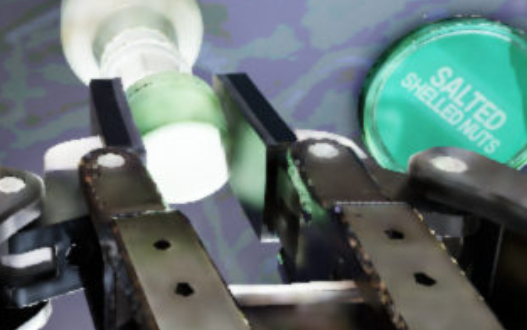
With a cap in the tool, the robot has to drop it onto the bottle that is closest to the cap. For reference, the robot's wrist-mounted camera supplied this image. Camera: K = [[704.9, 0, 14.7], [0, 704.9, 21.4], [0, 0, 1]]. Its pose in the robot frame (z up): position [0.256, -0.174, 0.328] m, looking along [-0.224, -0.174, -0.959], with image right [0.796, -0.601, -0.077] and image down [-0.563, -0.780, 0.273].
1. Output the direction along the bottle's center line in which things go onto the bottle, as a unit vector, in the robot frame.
[0.00, 0.00, -1.00]
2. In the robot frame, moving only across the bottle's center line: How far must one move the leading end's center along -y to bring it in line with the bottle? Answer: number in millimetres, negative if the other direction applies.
-1.0
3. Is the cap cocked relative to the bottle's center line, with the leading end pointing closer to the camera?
Yes
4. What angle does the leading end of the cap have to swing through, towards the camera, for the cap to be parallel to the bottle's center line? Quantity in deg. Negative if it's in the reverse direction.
-14.7
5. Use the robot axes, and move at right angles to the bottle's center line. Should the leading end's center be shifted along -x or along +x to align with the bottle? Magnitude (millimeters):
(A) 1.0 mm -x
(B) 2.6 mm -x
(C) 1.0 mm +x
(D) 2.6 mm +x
B
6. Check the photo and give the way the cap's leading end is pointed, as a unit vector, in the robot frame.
[0.09, 0.24, -0.97]
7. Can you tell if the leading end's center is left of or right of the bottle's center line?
Right
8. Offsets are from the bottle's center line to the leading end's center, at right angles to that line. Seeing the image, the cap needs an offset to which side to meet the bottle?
The left
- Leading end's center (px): (165, 112)
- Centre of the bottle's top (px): (152, 109)
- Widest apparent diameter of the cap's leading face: 104 px
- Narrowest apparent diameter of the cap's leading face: 80 px
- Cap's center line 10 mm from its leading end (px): (173, 139)
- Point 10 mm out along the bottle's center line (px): (157, 125)
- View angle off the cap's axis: 38.9°
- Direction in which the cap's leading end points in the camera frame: [0.00, -0.50, 0.87]
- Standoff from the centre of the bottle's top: 3.9 mm
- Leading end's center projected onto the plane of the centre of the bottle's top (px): (163, 106)
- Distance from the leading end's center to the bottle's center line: 2.8 mm
